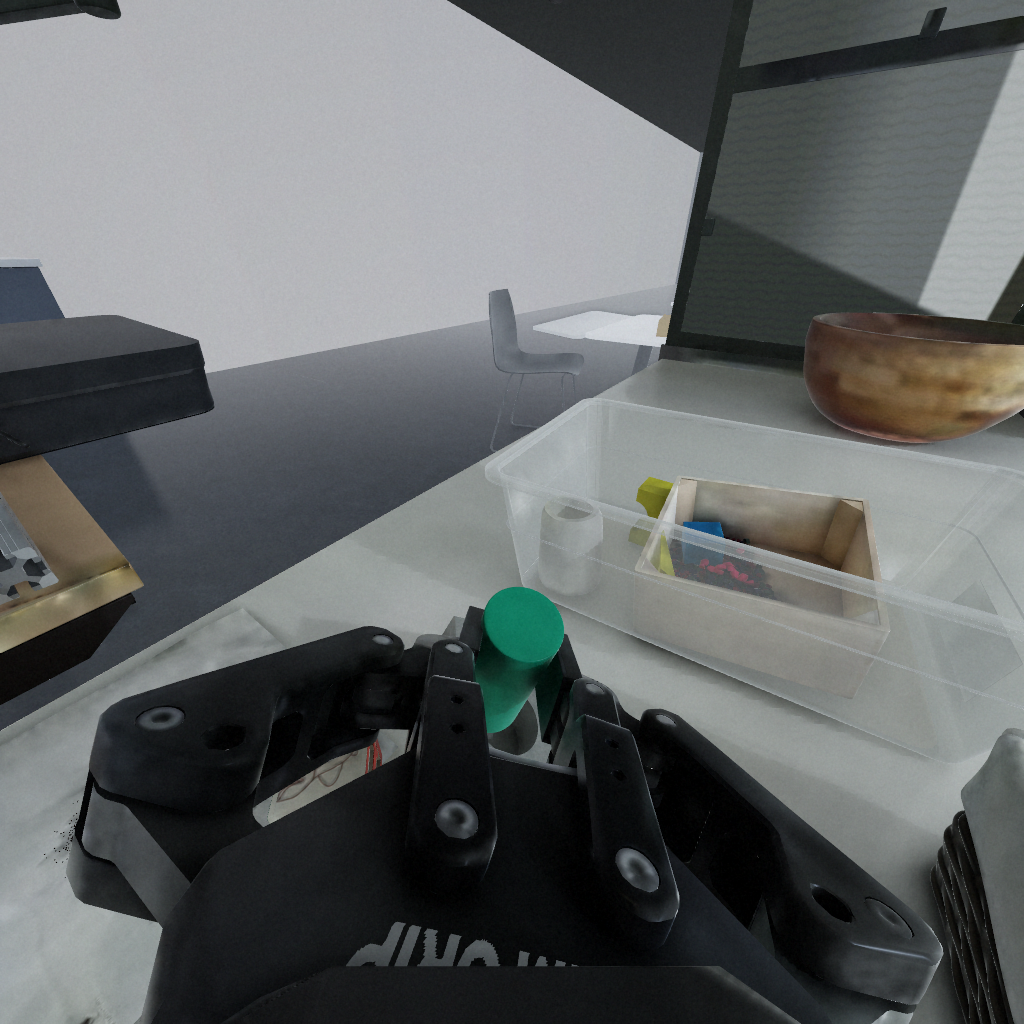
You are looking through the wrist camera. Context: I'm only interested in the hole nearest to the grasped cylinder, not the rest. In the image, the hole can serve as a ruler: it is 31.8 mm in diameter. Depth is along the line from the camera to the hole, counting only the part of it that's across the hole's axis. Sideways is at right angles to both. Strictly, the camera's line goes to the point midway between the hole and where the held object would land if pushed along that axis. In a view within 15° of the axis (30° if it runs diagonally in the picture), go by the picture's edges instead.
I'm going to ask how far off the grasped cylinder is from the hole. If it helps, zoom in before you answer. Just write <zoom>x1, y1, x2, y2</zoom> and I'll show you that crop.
<zoom>380, 570, 610, 800</zoom>
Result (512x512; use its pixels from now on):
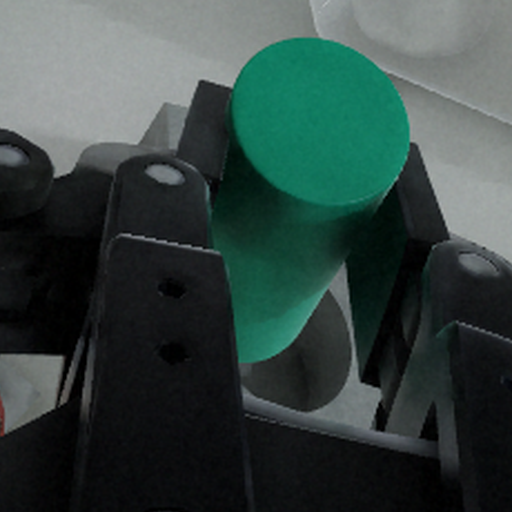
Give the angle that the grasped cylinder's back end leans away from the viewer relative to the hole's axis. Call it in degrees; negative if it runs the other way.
-16
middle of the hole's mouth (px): [283, 328]
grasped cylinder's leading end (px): [240, 283]
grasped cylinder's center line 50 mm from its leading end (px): [306, 153]
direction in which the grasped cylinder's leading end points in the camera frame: [-0.25, 0.71, 0.66]
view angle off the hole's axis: 40°
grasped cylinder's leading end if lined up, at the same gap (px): [301, 309]
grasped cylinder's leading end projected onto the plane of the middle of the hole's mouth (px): [224, 303]
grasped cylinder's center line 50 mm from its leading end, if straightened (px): [368, 124]
